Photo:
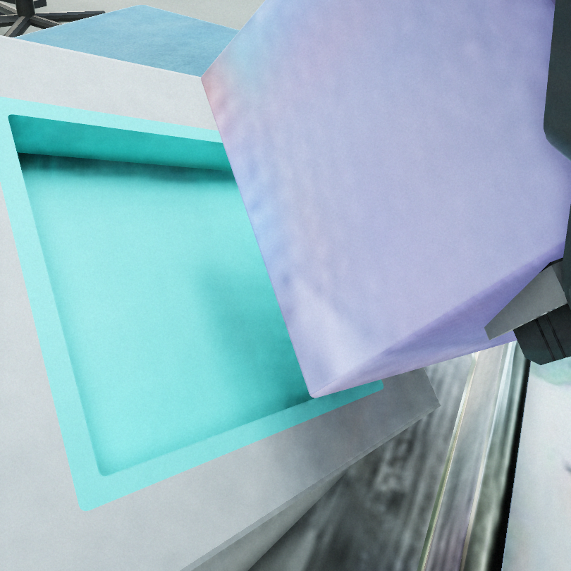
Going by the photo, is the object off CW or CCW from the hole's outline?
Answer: It's off 4° CW.
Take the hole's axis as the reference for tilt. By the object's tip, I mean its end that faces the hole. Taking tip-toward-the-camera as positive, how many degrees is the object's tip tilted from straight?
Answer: -4 degrees
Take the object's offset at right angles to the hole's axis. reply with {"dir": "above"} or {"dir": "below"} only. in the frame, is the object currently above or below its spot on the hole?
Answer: {"dir": "below"}
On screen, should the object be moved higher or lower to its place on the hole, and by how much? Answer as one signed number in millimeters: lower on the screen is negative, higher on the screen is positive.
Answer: +13.0 mm
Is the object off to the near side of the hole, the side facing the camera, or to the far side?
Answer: far
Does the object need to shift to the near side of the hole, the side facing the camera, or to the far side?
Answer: near
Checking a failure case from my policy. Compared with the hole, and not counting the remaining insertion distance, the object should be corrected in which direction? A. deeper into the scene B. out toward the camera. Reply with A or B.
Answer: B
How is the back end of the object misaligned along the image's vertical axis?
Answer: Tilted up
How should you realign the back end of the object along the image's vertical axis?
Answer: Tilt it down
